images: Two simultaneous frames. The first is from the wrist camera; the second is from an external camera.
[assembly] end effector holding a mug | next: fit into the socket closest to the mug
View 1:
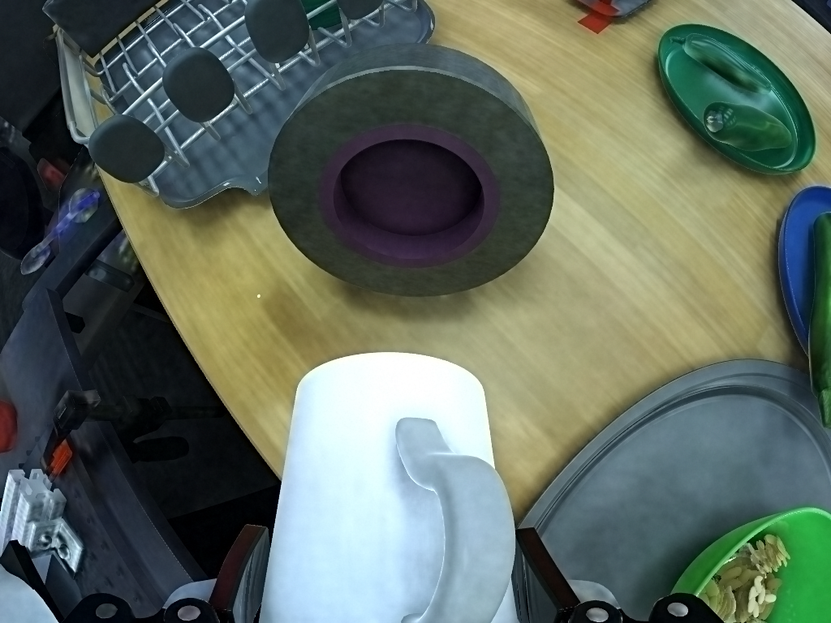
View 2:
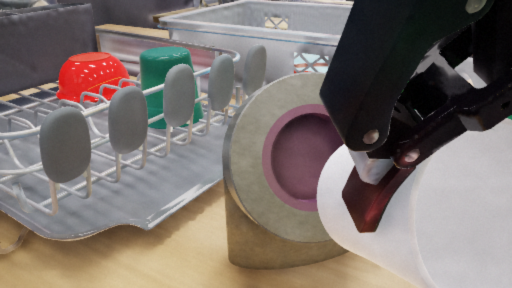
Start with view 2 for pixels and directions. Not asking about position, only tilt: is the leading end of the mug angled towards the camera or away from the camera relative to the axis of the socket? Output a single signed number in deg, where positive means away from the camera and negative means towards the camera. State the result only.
-5

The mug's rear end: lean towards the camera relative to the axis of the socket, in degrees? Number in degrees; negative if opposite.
-5

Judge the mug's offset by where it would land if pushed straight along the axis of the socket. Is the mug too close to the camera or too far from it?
Too far

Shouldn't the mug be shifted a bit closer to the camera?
Yes

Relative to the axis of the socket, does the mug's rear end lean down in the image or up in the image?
Up

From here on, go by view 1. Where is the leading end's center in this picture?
[390, 401]

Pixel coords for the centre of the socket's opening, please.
[408, 205]

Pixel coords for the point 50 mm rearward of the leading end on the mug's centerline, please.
[390, 550]

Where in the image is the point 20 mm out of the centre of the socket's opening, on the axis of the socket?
[404, 236]

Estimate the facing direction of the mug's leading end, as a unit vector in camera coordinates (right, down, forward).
[-0.02, -0.78, 0.62]

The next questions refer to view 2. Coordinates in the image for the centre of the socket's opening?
[314, 157]

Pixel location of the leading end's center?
[368, 194]

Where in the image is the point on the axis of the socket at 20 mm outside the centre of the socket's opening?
[324, 158]

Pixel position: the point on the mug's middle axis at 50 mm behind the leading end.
[432, 205]

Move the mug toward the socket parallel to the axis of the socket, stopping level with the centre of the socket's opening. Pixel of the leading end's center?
[314, 181]

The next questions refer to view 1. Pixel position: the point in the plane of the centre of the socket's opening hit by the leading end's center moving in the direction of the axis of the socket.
[408, 235]

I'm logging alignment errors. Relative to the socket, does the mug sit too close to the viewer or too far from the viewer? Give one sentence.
It sits too far from the viewer.
